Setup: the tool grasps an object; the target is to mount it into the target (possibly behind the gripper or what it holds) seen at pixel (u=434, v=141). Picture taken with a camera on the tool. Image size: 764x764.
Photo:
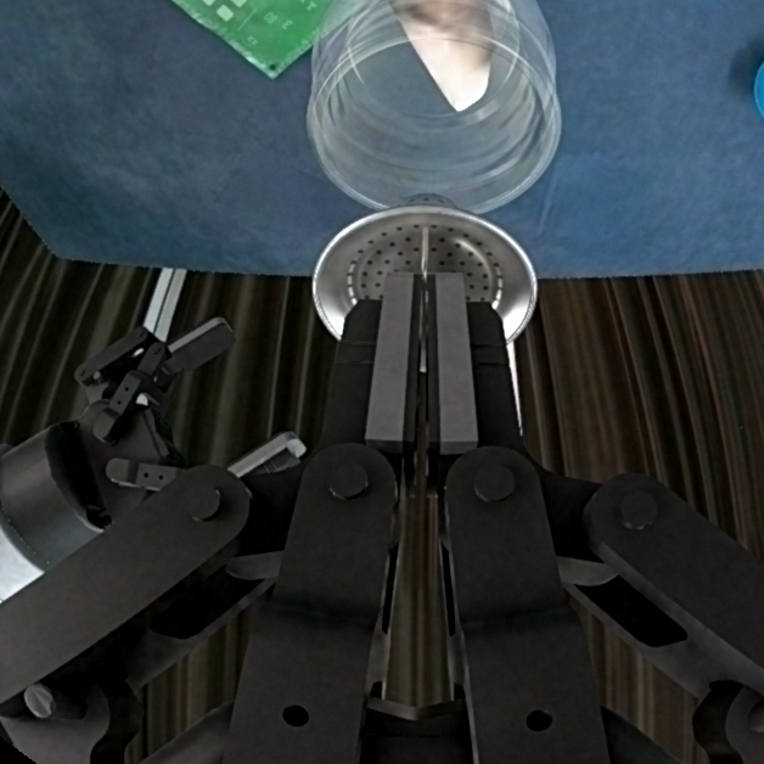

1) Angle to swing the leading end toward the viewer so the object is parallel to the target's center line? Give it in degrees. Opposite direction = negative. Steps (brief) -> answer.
If it were straight, the object would be seen about 51° from end-on
It's seen about 35° from end-on
Its rear end leans 51 - 35 = 16° toward the viewer, so its leading end points away from the viewer
=> 16

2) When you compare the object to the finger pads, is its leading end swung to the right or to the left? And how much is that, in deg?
right, 1 degree

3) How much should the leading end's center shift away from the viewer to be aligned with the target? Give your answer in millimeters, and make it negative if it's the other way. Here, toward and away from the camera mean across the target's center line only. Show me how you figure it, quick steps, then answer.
Leading end at (426, 227), target at (434, 141)
Gap along the axis ≈ 3.0 mm
Pushed straight in, it lands at (426, 218)
Its miss has a component of 76.9 px away from the viewer
Scale that way ≈ 2.97 px/mm
Offset = 76.9 / 2.97 = 25.9 mm
=> -25.9

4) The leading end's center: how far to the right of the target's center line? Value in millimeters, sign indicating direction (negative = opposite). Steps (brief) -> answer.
Leading end at (426, 227), target at (434, 141)
Gap along the axis ≈ 3.0 mm
Pushed straight in, it lands at (426, 218)
Its miss has a component of 7.2 px to the left
Scale that way ≈ 4.28 px/mm
Offset = 7.2 / 4.28 = 1.7 mm
=> -1.7

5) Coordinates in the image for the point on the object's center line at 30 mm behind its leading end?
(423, 312)

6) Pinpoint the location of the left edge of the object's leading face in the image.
(384, 226)

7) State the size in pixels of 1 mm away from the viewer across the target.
3.5

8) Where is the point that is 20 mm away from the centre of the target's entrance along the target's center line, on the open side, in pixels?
(434, 212)

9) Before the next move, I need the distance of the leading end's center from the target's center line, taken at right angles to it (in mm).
25.9 mm
